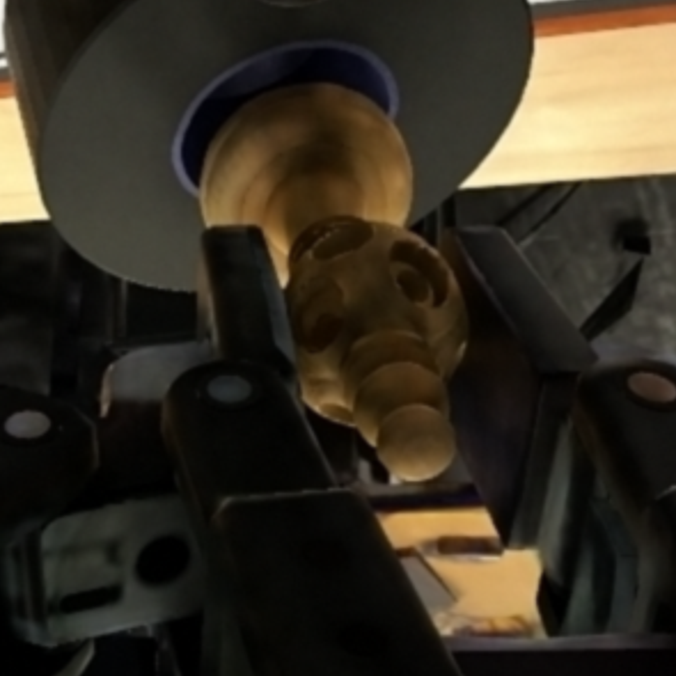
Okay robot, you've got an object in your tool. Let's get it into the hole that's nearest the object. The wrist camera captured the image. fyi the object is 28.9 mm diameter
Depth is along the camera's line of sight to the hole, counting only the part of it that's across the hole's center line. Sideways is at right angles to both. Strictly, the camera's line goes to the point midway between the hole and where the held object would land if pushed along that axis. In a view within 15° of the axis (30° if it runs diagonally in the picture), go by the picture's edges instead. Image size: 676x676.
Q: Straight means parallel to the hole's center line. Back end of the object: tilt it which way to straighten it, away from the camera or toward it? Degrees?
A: Away from the camera, 25.5°
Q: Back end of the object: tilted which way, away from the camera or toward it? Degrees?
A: Toward the camera, 25.5°
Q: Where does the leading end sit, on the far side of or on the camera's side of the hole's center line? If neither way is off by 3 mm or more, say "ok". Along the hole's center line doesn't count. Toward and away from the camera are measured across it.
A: ok
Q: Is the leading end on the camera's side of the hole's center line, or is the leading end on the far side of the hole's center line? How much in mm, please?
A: 0 mm
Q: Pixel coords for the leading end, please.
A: [300, 178]
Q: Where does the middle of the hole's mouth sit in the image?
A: [285, 131]
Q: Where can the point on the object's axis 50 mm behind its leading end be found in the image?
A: [376, 358]
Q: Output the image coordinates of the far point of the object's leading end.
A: [335, 262]
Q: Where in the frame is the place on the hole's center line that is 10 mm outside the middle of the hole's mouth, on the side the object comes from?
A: [305, 181]
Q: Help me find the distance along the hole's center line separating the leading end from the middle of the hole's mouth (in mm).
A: 9 mm
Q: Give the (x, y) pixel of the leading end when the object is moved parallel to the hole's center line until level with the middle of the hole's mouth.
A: [282, 134]
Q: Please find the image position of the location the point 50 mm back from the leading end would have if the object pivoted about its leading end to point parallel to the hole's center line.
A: [423, 478]
